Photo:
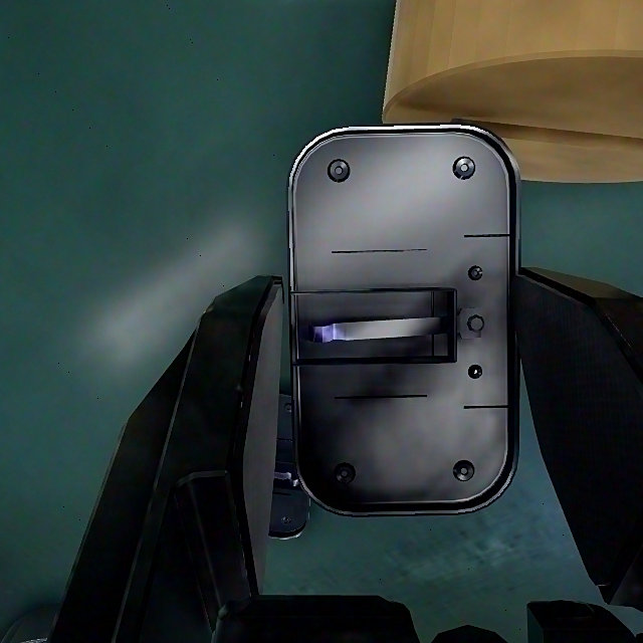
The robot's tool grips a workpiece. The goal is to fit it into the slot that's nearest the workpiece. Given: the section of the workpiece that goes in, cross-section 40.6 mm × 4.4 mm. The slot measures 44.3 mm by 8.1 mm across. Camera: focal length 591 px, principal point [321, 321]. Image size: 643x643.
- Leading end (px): [401, 125]
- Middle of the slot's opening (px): [569, 137]
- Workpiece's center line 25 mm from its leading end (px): [402, 270]
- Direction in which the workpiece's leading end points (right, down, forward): [-0.02, -1.00, -0.09]
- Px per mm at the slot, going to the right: 5.8
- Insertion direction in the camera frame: [0.12, -0.99, -0.02]
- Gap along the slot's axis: 3.7 mm
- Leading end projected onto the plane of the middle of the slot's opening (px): [404, 104]
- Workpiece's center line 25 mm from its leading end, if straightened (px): [383, 269]
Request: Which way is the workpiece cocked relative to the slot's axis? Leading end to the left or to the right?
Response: Left
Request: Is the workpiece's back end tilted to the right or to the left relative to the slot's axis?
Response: Right
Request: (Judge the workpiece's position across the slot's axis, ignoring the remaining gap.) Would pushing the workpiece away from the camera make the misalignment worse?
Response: No
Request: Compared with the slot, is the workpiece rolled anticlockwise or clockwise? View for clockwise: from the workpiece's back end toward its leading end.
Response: Clockwise
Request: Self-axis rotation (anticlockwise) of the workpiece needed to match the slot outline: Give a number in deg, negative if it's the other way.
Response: 3
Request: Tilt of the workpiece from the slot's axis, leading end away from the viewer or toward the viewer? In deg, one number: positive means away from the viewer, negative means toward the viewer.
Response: -6
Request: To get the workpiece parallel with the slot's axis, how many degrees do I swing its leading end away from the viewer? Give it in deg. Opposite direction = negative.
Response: 6
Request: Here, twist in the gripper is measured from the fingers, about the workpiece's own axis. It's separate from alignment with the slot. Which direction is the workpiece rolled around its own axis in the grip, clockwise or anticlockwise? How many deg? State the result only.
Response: 2 degrees clockwise
